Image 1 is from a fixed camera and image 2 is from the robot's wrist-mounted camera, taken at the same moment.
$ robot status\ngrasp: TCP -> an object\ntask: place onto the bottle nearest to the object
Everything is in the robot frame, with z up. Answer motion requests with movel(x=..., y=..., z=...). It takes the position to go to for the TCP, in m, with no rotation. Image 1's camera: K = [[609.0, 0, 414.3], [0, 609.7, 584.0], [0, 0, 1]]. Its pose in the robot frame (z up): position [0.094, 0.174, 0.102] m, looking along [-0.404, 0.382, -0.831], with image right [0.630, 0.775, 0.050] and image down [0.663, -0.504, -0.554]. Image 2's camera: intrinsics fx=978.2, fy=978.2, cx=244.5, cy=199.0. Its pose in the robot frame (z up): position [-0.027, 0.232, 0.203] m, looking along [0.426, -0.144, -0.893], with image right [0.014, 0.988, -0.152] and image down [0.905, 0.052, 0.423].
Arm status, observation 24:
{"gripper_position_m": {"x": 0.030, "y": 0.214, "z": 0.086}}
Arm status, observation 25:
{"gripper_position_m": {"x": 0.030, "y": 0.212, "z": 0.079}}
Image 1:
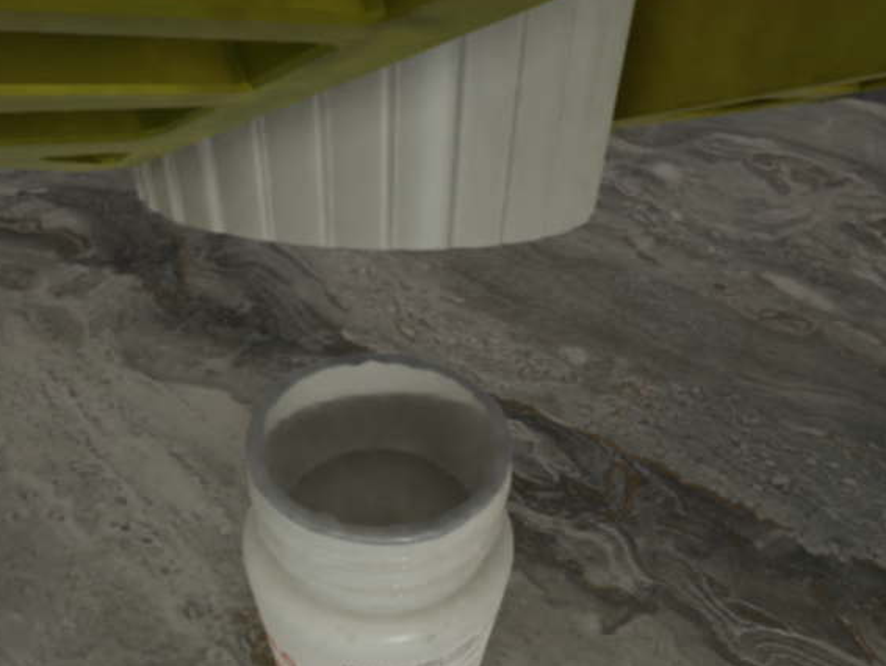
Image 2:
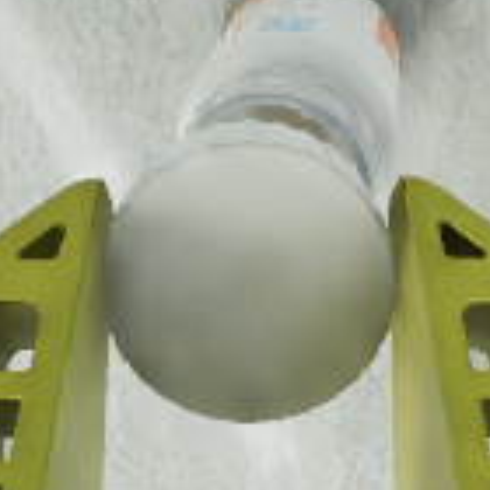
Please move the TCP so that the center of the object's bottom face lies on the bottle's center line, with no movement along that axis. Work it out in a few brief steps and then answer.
Now at {"x": 0.030, "y": 0.212, "z": 0.079}
Move by {"x": 0.002, "y": 0.000, "z": 0.000}
x: 0.030 + 0.002 = 0.032
y: 0.212 + 0.000 = 0.212
z: 0.079 + 0.000 = 0.079
Final answer: movel(x=0.032, y=0.212, z=0.079)
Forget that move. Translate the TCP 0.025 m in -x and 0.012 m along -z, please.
movel(x=0.005, y=0.212, z=0.067)
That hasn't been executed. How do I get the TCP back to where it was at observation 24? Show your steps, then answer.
Now at {"x": 0.030, "y": 0.212, "z": 0.079}
Move by {"x": 0.000, "y": 0.002, "z": 0.007}
x: 0.030 + 0.000 = 0.030
y: 0.212 + 0.002 = 0.214
z: 0.079 + 0.007 = 0.086
Final answer: movel(x=0.030, y=0.214, z=0.086)
